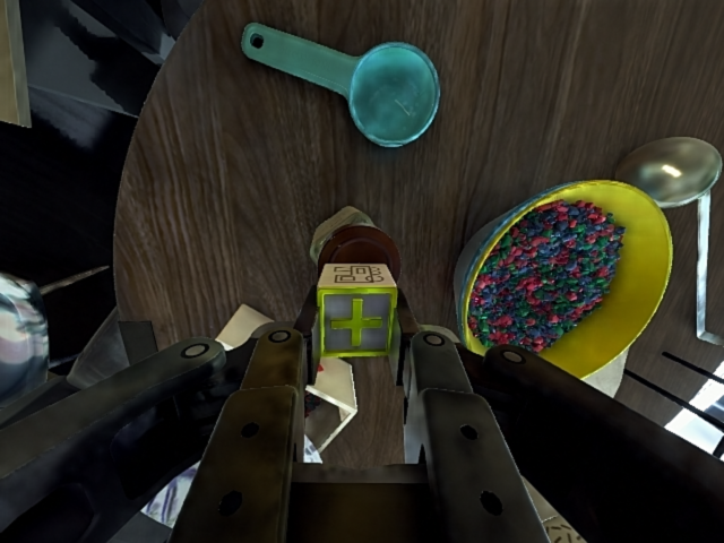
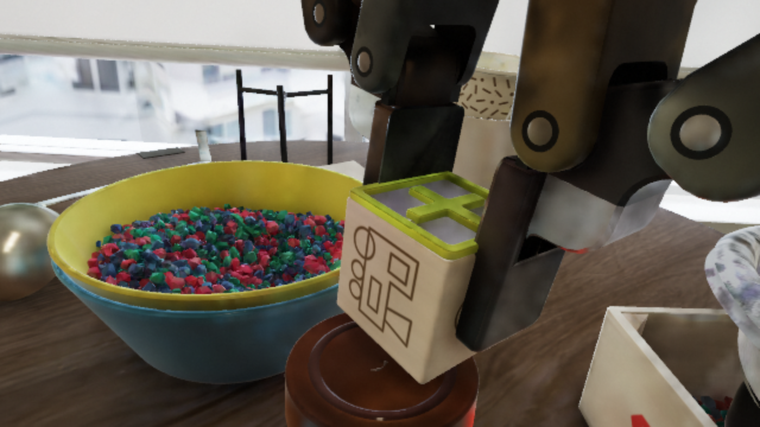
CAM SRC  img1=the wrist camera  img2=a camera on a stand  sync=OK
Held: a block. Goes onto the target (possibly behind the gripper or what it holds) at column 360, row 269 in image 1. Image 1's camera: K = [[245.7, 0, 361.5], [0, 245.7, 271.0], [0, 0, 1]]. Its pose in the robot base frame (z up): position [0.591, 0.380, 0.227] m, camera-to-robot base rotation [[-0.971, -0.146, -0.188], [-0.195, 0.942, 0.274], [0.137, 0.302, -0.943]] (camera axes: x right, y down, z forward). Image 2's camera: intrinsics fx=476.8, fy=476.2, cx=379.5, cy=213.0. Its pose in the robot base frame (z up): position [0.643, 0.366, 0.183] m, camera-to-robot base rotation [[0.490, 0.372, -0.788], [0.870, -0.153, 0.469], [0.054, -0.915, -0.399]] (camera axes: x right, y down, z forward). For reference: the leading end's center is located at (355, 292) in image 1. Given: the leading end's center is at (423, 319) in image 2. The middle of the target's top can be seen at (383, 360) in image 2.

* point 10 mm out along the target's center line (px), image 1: (363, 275)
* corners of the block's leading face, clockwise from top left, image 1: (324, 262), (386, 263), (383, 319), (325, 319)
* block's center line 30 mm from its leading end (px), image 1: (356, 324)
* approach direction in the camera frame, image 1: [-0.14, -0.30, 0.94]
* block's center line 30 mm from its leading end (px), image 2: (448, 202)
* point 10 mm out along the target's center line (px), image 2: (385, 325)
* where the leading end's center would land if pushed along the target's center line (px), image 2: (419, 355)
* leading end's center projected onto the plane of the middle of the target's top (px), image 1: (352, 284)

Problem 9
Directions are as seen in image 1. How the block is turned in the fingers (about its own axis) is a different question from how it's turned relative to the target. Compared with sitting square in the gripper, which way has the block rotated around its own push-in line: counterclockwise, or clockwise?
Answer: It has rotated counterclockwise, by 2 degrees.

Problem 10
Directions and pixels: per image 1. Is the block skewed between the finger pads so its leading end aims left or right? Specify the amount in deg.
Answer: left, 1°

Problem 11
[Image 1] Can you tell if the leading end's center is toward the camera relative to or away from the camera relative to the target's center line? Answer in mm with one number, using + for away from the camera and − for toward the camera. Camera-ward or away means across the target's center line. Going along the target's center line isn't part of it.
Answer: 6.4

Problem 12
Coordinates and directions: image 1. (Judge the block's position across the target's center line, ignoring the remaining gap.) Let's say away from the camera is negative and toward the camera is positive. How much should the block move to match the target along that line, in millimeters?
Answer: +6.4 mm

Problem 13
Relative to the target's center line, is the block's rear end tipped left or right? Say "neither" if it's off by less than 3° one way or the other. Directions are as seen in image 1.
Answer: left

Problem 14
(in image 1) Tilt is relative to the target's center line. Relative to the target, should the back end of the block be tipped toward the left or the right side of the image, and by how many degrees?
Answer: Toward the right side, 5 degrees

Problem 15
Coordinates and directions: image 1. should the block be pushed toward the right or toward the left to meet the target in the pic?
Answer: toward the right

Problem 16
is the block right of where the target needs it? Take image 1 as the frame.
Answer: no

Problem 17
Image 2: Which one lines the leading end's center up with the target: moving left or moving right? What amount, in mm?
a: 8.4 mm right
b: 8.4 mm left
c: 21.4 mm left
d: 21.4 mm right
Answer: b

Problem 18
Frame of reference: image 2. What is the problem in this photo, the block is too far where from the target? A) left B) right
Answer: B

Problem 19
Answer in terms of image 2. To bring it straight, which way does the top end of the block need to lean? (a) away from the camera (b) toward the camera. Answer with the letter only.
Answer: a

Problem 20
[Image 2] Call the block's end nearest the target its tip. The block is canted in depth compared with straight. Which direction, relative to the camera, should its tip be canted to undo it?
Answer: Toward the camera
